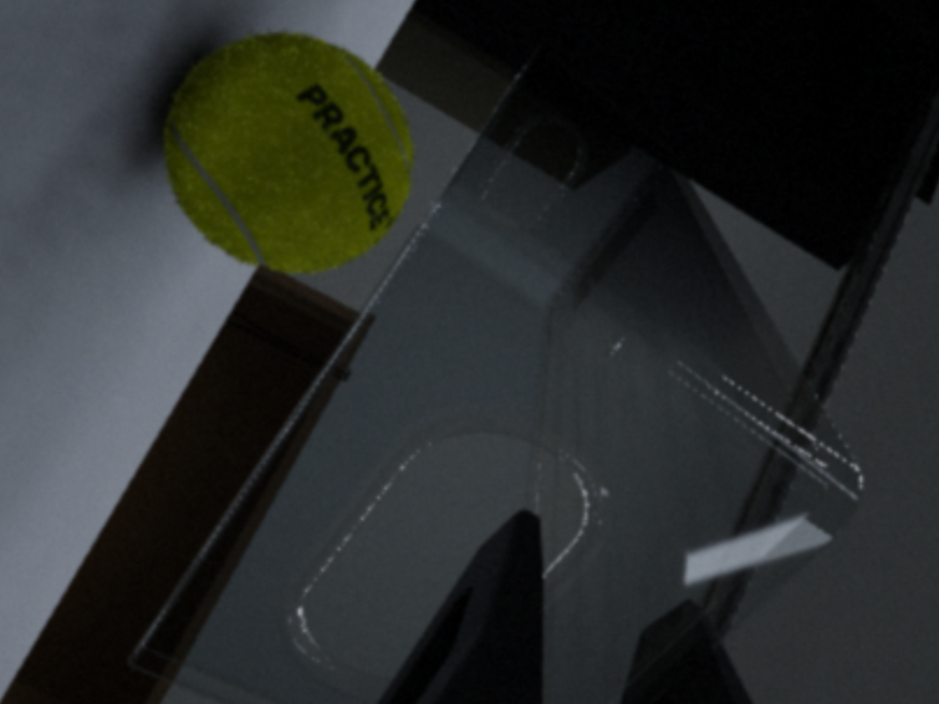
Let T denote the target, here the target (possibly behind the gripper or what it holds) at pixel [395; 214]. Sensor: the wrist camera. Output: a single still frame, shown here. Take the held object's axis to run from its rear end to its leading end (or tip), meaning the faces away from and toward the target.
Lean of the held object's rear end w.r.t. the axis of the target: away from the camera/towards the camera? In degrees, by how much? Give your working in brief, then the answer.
If it were straight, the held object would be seen about 90° from end-on
It's seen about 90° from end-on
Its rear end leans 90 - 90 = 0°
Answer: 0°
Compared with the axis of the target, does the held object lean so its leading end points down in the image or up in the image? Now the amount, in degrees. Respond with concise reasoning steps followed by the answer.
Leading end at [424, 216]
50 mm back along its center line: [562, 309]
If it were straight, that would be at [570, 298]
The difference has a component of 13.6 px down in the image
At about 3.28 px/mm, that's 13.6 / 3.28 = 4.1 mm
Its rear end leans asin(4.1 / 50) = 5° that way, so its leading end points up in the image
Answer: Up, 5°
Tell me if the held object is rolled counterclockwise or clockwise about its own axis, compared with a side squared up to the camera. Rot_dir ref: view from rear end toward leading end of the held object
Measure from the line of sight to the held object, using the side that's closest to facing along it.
Counterclockwise
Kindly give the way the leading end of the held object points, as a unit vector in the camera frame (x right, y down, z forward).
[-0.81, -0.55, -0.20]
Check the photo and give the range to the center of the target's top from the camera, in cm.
22.6 cm
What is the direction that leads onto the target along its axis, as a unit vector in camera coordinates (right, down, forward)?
[-0.86, -0.48, -0.19]
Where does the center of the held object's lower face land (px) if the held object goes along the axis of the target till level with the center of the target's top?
[401, 203]
